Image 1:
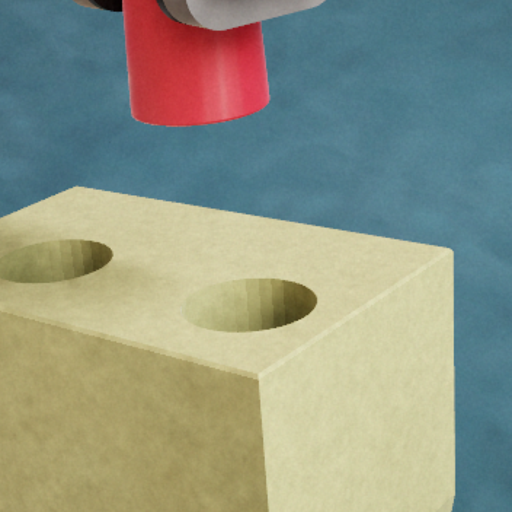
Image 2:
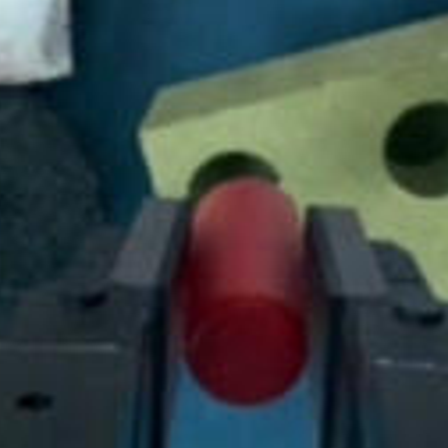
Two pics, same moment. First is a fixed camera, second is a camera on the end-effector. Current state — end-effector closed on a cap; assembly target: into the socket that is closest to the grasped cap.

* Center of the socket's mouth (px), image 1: (248,303)
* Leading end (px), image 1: (200,107)
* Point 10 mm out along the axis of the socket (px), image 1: (243,234)
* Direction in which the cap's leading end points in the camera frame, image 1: [0.11, 0.91, 0.40]
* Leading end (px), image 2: (247,230)
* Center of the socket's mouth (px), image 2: (236,199)
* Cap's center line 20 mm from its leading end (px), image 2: (246,277)
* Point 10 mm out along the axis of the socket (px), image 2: (235,216)
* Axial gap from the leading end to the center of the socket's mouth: 27 mm
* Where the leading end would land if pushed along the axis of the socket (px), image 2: (248,181)
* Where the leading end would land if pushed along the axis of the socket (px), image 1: (218,307)

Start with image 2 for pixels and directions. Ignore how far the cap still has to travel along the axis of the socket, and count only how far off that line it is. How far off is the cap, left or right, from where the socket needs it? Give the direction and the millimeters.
2 mm right

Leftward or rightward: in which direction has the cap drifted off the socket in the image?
Rightward

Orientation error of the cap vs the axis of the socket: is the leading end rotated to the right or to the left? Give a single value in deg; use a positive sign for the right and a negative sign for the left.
0
